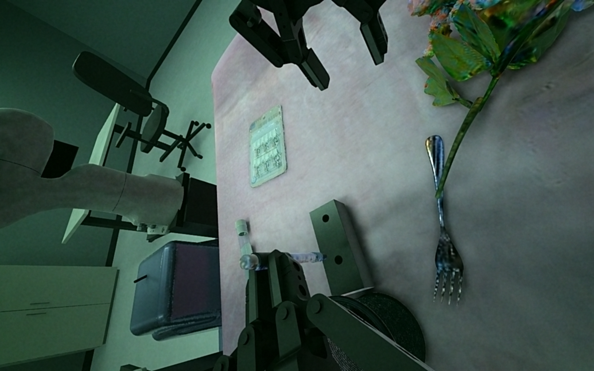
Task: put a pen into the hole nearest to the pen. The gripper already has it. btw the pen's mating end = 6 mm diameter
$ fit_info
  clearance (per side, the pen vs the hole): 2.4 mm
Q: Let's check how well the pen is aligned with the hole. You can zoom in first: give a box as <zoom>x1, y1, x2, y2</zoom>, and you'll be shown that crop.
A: <zoom>280, 200, 380, 300</zoom>
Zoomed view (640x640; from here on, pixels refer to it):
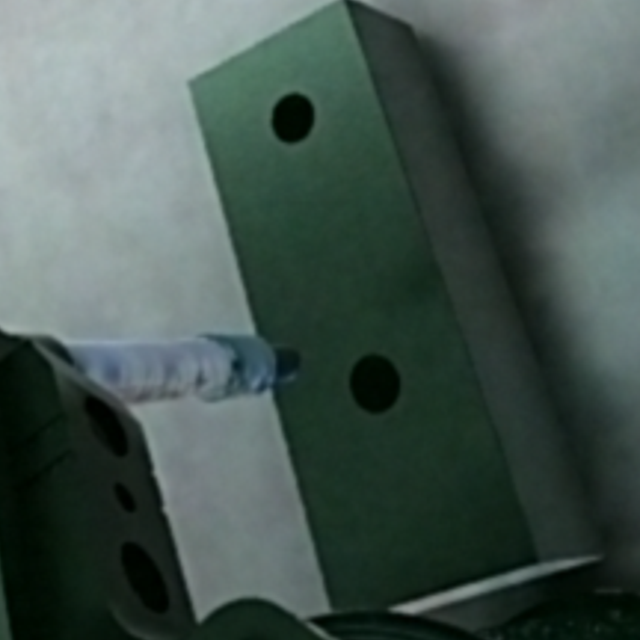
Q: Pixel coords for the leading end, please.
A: [286, 362]
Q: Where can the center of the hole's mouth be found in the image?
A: [374, 383]
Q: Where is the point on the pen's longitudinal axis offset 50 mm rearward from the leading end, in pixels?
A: [173, 370]
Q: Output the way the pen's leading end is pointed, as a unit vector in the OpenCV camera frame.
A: [0.44, 0.25, 0.86]
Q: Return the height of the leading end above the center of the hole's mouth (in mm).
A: 29.8 mm
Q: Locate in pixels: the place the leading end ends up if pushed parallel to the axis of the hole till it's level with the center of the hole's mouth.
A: [372, 370]
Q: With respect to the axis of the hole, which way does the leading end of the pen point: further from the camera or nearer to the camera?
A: further
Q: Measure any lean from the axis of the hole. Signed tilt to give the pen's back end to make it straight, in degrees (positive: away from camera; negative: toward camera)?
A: +14°
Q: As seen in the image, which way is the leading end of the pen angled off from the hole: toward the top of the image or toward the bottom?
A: top
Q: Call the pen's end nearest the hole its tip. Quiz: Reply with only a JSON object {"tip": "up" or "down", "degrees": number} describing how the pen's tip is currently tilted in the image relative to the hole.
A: {"tip": "up", "degrees": 3}
